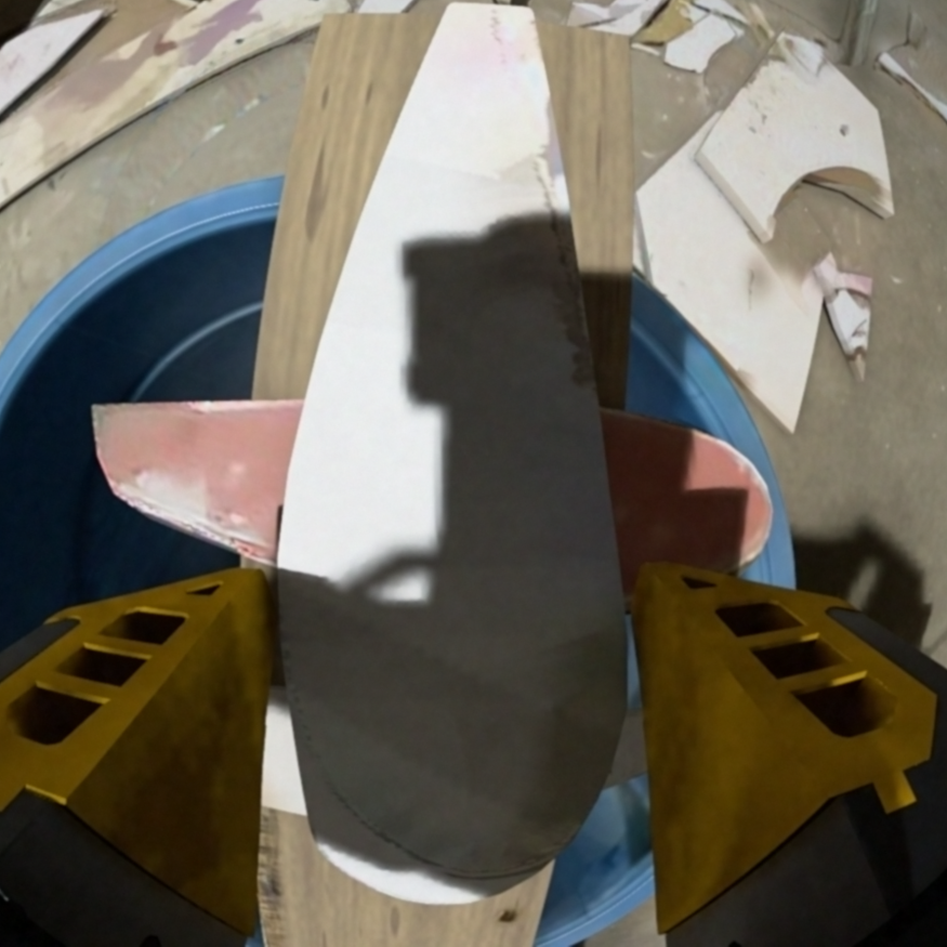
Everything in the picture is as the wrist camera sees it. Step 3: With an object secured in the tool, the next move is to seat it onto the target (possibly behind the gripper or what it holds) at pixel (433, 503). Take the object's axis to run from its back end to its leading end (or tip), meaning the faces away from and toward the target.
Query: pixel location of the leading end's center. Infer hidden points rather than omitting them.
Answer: [462, 572]
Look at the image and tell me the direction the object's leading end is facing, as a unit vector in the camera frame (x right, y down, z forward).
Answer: [0.01, -0.10, 0.99]
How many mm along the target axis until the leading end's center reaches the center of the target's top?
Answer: Hard to tell from nearly end-on: roughly 35 to 50 mm. A side view would settle it.
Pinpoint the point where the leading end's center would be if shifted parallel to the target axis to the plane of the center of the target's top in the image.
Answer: [451, 525]
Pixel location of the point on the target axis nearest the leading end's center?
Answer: [436, 541]
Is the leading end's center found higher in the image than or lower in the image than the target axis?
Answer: lower
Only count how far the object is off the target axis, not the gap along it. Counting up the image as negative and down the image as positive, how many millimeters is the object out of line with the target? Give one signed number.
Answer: +5.6 mm
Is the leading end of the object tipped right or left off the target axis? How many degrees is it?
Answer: 3 degrees right
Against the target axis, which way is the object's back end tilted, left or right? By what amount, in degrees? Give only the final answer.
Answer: 3 degrees left
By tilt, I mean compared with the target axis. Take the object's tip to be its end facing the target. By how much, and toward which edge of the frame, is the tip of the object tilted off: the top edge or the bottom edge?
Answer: 9° toward the top edge
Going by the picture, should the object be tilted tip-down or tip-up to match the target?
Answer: tip-down
